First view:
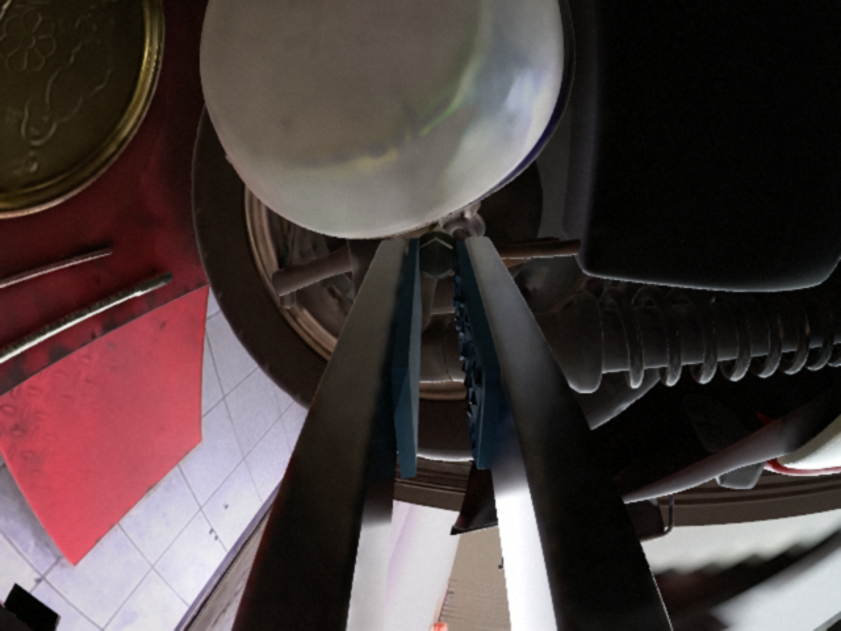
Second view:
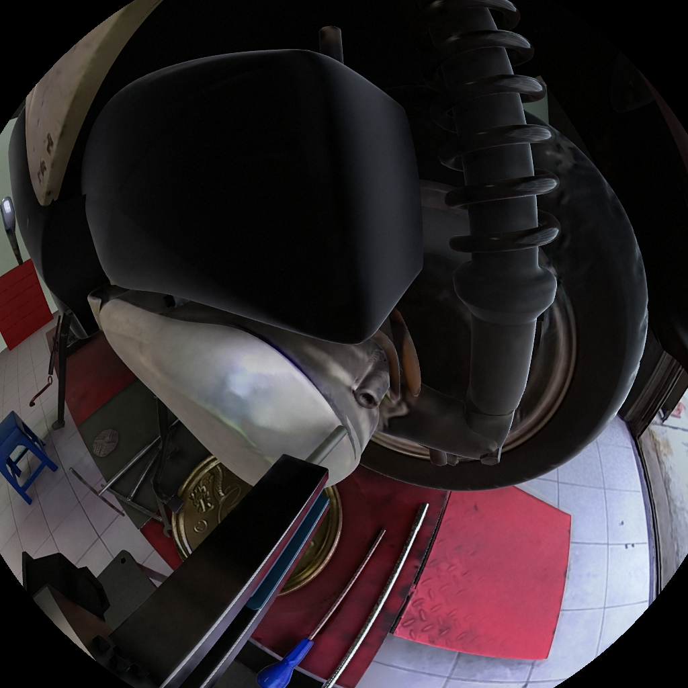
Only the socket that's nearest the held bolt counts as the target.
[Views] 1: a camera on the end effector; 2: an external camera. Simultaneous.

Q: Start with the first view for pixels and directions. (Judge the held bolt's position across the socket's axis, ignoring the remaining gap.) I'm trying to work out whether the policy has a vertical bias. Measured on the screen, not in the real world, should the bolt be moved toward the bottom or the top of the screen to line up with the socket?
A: Bottom

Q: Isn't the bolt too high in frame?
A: Yes
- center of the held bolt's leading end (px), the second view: [342, 429]
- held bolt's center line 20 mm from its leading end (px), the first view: [437, 246]

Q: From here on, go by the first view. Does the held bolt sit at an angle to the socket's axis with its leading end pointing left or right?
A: left

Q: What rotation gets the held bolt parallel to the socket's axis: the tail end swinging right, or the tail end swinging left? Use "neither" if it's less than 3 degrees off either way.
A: left
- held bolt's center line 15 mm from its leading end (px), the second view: [325, 447]
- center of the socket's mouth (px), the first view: [459, 236]
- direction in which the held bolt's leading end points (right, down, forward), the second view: [0.50, -0.34, 0.79]

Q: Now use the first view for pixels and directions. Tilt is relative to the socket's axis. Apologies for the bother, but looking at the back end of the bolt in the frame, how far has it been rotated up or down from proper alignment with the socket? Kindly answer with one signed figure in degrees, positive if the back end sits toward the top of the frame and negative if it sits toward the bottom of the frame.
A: +2°

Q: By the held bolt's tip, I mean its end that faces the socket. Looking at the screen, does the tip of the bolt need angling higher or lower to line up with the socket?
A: Higher
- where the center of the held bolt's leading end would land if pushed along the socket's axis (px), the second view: [360, 402]
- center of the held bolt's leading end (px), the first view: [439, 236]
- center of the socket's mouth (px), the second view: [365, 399]
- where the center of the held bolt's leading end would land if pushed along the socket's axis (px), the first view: [450, 227]
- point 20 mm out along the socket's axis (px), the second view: [348, 426]
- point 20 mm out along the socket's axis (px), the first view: [450, 246]
